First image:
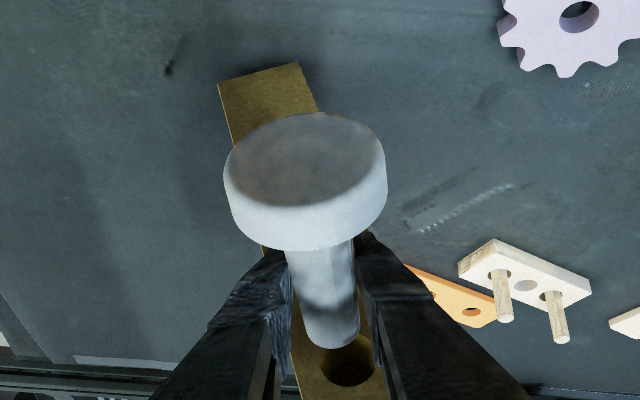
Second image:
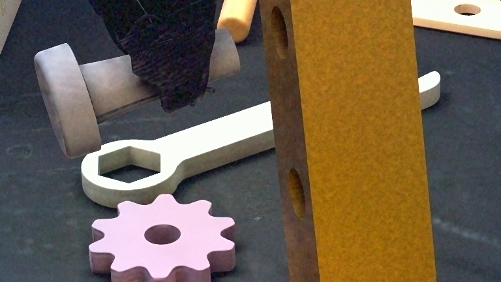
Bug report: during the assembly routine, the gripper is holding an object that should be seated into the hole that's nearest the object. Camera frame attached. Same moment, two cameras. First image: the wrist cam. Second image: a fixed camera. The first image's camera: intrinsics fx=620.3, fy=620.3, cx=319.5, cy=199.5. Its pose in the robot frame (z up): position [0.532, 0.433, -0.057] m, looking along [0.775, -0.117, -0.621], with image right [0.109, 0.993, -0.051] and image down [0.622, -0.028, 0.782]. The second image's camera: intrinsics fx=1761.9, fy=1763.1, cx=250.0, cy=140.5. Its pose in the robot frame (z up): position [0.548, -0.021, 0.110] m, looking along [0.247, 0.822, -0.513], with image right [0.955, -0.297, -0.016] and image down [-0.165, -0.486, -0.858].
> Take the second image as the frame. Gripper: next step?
Tilt the object's back end 8° up in the image and 3° closer to the camera, pivoting on its leading end. Shift the object 2.8 mm up in the image and 1.5 mm farther from the camera. Then push it straight in.

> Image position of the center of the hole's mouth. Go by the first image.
(348,358)

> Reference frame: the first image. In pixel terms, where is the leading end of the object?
(333,326)

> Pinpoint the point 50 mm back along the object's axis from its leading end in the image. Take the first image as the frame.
(306,178)

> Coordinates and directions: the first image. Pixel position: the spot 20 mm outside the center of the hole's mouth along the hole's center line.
(342,324)

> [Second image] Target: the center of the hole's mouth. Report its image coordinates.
(279,32)

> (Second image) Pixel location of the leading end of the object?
(232,49)

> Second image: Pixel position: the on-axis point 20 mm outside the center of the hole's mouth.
(214,42)

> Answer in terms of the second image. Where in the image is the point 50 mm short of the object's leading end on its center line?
(69,101)

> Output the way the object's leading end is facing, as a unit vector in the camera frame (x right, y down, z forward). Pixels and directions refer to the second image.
[0.93, -0.30, 0.19]

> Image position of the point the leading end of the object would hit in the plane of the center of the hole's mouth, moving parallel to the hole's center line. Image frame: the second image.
(282,41)

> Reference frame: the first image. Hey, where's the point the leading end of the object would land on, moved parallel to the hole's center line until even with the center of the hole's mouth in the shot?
(338,352)

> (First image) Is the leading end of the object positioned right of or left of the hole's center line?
left

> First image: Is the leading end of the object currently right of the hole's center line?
no
